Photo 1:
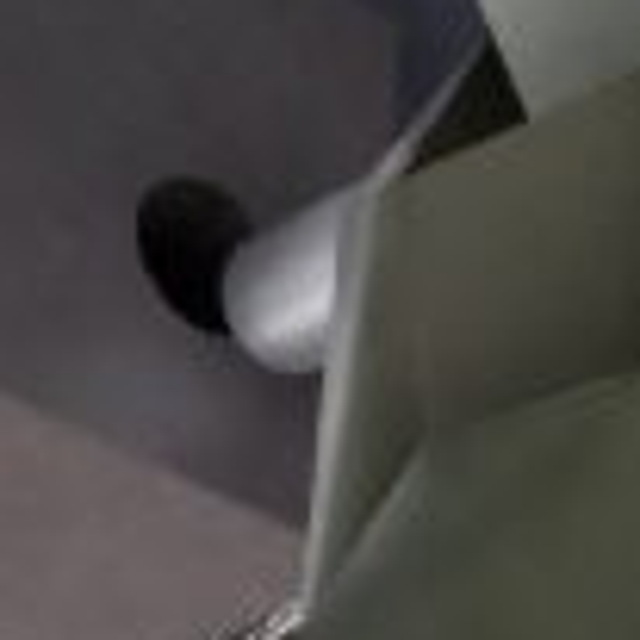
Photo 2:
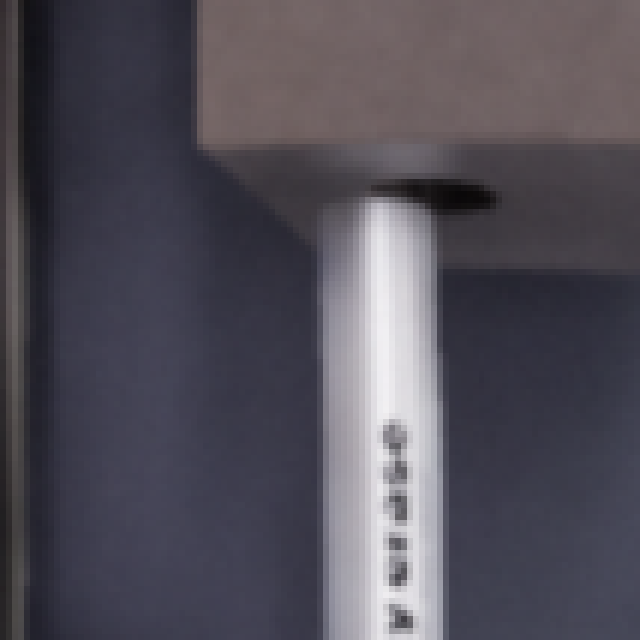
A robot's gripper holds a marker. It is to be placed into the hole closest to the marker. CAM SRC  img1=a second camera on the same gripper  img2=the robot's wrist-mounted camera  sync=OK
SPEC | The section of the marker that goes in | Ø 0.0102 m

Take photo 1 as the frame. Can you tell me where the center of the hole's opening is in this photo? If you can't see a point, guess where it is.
[205, 255]

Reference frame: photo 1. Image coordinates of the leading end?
[275, 308]

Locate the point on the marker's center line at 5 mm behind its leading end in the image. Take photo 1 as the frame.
[321, 284]

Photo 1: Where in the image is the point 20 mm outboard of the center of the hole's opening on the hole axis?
[408, 140]

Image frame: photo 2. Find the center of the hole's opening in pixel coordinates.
[432, 196]

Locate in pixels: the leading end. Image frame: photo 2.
[374, 211]

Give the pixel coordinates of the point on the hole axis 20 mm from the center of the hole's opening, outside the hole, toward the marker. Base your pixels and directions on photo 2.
[431, 405]

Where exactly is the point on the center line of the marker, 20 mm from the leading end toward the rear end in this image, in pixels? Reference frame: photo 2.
[381, 419]

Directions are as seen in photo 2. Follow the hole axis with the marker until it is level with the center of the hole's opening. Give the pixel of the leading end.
[374, 188]

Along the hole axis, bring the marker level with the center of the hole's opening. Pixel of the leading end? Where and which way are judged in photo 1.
[253, 320]

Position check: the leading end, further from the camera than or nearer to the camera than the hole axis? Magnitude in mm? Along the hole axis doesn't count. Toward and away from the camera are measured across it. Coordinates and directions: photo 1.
further, 1 mm

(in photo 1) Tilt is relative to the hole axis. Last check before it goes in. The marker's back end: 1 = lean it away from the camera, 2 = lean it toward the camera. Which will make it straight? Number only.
1
